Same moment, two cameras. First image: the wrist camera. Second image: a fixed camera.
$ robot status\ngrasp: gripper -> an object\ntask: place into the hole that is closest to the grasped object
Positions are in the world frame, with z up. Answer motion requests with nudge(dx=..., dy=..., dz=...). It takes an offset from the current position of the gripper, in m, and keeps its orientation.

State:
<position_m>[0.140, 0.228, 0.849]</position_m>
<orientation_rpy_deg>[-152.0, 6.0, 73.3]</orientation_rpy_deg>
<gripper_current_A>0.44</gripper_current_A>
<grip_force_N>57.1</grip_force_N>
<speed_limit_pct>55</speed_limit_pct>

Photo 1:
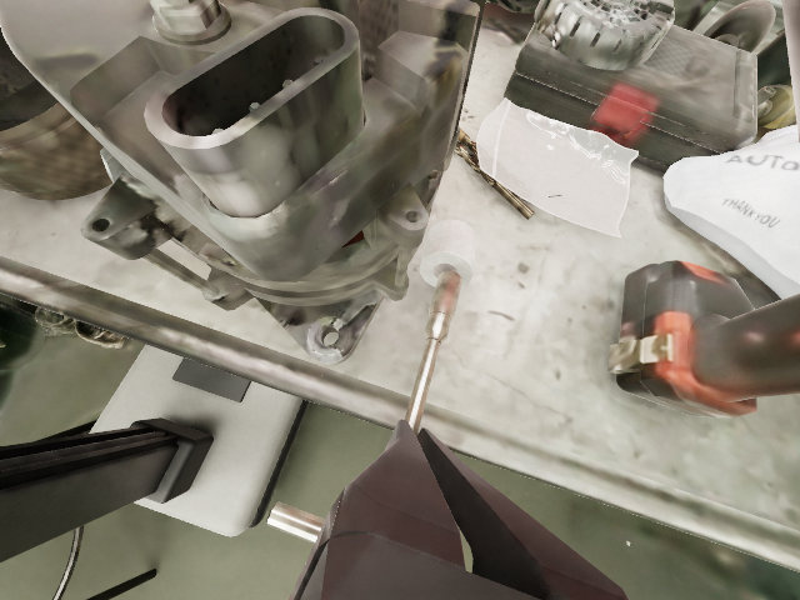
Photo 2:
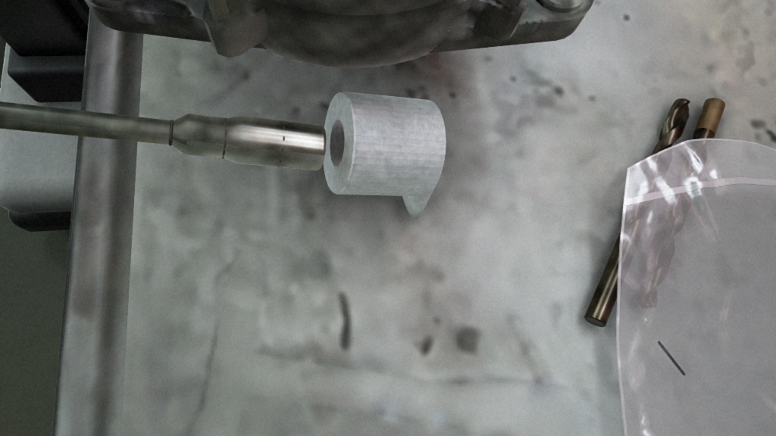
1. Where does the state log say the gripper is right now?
[0.140, 0.228, 0.849]
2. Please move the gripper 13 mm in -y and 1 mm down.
nudge(dx=0.000, dy=-0.013, dz=-0.001)
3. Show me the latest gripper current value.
0.44 A
